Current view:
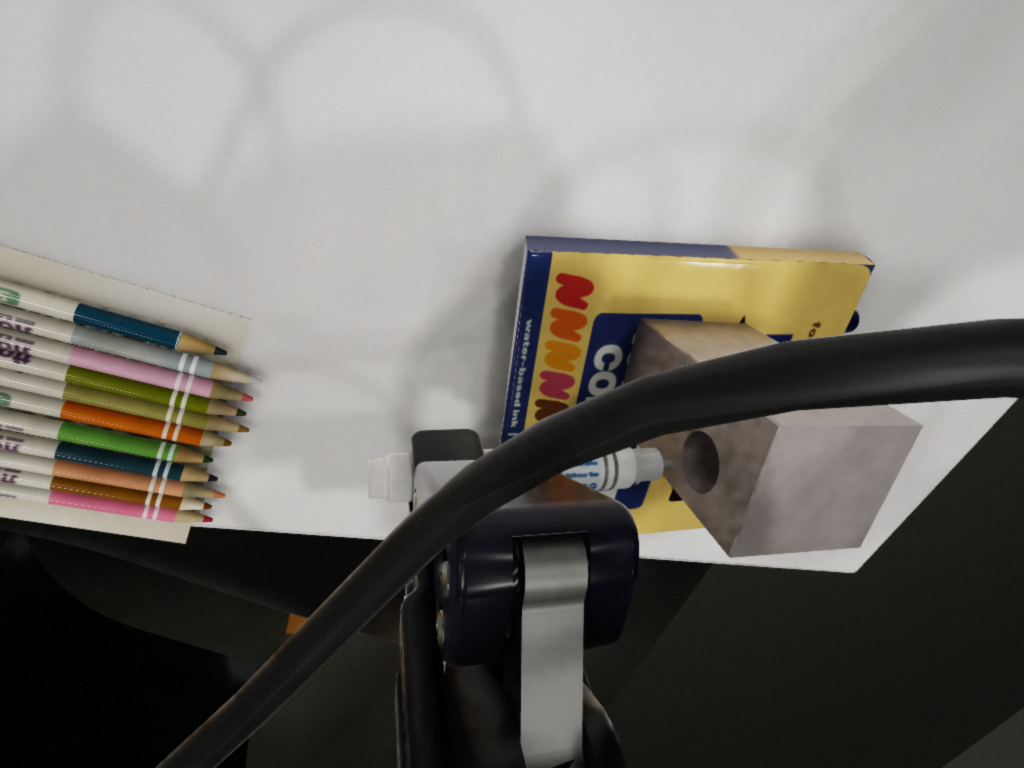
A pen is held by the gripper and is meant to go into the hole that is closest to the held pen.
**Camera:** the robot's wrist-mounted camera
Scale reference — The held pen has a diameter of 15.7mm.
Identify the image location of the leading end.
(674, 463)
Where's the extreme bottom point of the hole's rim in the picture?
(701, 493)
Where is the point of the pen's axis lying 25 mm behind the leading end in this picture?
(611, 466)
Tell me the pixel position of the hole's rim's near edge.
(719, 461)
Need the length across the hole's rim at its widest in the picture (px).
63
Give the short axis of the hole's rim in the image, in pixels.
37
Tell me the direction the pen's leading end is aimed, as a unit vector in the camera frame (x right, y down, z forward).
[0.96, -0.01, 0.28]
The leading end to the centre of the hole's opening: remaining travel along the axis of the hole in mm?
2 mm
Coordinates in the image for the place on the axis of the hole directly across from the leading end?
(695, 462)
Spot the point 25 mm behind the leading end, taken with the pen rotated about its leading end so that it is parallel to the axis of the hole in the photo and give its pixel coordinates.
(611, 464)
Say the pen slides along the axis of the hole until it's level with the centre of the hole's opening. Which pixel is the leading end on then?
(678, 462)
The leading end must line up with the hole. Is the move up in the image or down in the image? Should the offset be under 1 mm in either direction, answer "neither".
neither
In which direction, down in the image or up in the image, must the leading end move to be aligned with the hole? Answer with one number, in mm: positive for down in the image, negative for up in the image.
0
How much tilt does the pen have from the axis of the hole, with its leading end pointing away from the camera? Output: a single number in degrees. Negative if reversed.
0
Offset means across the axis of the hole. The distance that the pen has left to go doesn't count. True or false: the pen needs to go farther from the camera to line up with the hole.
False
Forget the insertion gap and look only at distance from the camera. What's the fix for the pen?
Move it toward the camera.
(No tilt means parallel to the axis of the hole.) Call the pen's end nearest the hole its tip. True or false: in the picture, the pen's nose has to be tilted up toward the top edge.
False
